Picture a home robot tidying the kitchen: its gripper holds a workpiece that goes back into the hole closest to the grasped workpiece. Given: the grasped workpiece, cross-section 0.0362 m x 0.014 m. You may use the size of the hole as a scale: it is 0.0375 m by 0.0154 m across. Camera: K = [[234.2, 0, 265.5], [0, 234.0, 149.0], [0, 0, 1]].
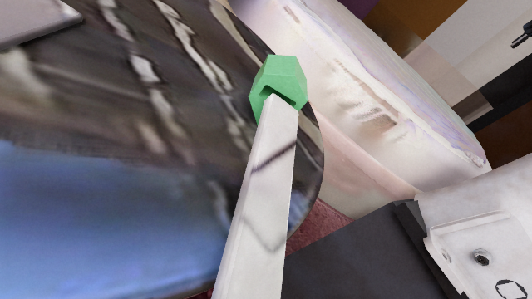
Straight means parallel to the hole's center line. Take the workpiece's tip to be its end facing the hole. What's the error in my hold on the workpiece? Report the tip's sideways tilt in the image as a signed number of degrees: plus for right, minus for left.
2°
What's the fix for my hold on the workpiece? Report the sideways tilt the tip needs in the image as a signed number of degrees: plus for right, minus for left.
-2°
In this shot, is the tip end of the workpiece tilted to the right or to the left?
It's tilted to the right.
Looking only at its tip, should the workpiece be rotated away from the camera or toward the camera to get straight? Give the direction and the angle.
Away from the camera, 6°
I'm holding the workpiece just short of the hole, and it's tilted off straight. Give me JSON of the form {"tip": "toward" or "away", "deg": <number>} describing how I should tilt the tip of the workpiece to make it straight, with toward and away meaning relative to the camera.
{"tip": "away", "deg": 6}
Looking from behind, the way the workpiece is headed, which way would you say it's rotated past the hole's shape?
Clockwise.
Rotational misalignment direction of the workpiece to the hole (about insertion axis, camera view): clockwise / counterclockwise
clockwise
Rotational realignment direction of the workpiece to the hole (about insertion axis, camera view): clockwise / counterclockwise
counterclockwise
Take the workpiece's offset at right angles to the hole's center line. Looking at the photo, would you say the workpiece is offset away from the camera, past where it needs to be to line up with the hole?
Yes
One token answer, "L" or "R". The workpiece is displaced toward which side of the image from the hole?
R
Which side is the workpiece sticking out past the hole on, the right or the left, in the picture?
right
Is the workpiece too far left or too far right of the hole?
right
